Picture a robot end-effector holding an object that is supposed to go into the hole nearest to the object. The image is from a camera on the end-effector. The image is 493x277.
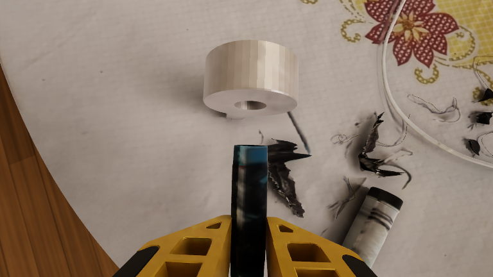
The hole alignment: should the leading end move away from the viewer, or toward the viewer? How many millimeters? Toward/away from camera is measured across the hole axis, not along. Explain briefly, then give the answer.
Leading end at [250, 145], hole at [250, 105]
Gap along the axis ≈ 22.2 mm
Pushed straight in, it lands at [252, 96]
Its miss has a component of 8.8 px toward the viewer
Scale that way ≈ 0.61 px/mm
Offset = 8.8 / 0.61 = 14.4 mm
=> away, 14.4 mm

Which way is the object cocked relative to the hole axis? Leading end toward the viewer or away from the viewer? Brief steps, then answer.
If it were straight, the object would be seen about 85° from end-on
It's seen about 93° from end-on
Its tail end leans 93 - 85 = 8° away from the viewer, so its leading end points toward the viewer
=> toward

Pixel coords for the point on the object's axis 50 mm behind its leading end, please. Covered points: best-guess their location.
[247, 257]

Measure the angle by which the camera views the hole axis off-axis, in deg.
74°

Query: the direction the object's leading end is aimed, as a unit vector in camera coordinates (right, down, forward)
[0.03, -1.00, -0.01]

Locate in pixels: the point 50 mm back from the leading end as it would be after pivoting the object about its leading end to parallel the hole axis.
[246, 266]
